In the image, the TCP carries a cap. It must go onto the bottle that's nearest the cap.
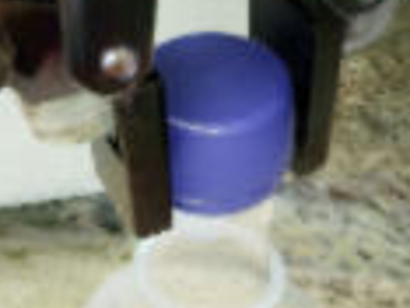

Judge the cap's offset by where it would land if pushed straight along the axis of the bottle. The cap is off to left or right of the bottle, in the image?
Left
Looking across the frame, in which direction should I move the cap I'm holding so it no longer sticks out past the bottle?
To the right.
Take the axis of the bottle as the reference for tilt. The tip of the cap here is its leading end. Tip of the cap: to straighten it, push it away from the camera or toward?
Toward
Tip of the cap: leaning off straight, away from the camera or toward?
Away
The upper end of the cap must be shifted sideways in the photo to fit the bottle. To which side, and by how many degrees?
Right, 6°
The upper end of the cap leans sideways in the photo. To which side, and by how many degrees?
Left, 6°
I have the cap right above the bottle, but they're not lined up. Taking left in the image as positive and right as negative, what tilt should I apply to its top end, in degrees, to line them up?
-6°
